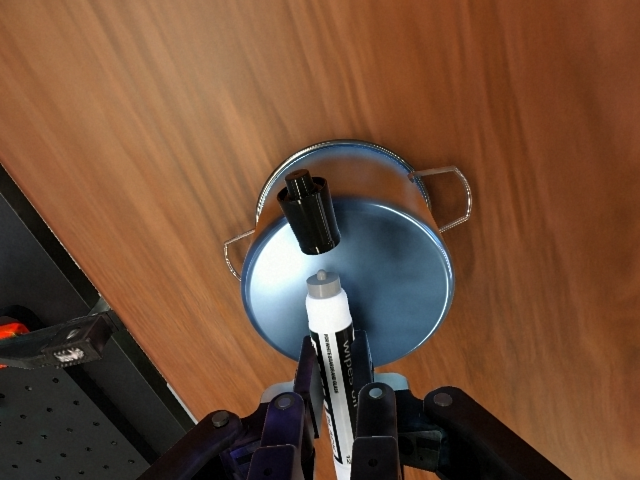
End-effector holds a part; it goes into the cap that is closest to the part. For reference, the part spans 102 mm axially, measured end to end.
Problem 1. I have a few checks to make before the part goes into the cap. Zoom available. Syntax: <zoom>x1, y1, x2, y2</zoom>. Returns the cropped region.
<zoom>250, 190, 410, 350</zoom>
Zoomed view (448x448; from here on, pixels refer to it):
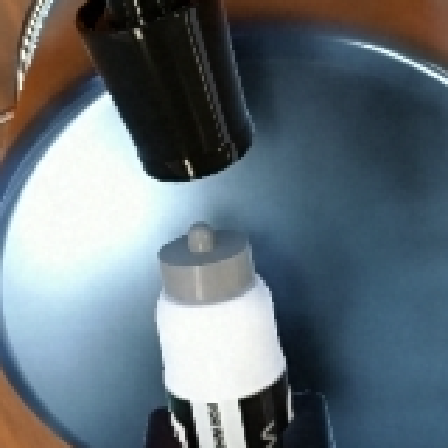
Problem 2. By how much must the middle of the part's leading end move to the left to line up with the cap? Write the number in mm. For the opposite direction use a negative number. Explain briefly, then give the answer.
Leading end at (198, 222), cap at (198, 150)
Gap along the axis ≈ 11.7 mm
Pushed straight in, it lands at (173, 152)
Its miss has a component of 24.8 px to the left
Scale that way ≈ 7.54 px/mm
Offset = 24.8 / 7.54 = 3.3 mm
Answer: -3.3
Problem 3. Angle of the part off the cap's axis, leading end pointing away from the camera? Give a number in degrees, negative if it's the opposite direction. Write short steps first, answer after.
Leading end at (198, 222)
30 mm back along its center line: (232, 414)
If it were straight, that would be at (257, 383)
The difference has a component of 25.2 px nearer to the camera
At about 4.46 px/mm, that's 25.2 / 4.46 = 5.7 mm
Its tail end leans asin(5.7 / 30) = 11° that way, so its leading end points further from the camera
Answer: 11
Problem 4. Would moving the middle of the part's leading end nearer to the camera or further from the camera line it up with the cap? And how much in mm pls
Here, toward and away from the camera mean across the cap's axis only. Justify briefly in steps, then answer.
Leading end at (198, 222), cap at (198, 150)
Gap along the axis ≈ 11.7 mm
Pushed straight in, it lands at (173, 152)
Its miss has a component of 6.9 px further from the camera
Scale that way ≈ 3.56 px/mm
Offset = 6.9 / 3.56 = 1.9 mm
Answer: Nearer, 1.9 mm
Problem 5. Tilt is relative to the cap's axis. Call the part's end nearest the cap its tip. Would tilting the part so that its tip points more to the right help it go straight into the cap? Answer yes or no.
no
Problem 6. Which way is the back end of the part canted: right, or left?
It's canted left.
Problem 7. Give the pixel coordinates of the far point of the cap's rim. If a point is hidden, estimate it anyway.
(189, 127)
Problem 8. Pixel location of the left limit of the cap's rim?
(148, 168)
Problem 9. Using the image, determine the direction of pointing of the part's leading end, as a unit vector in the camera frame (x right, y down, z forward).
[-0.16, -0.94, -0.28]
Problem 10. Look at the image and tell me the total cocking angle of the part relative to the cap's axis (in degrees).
14°
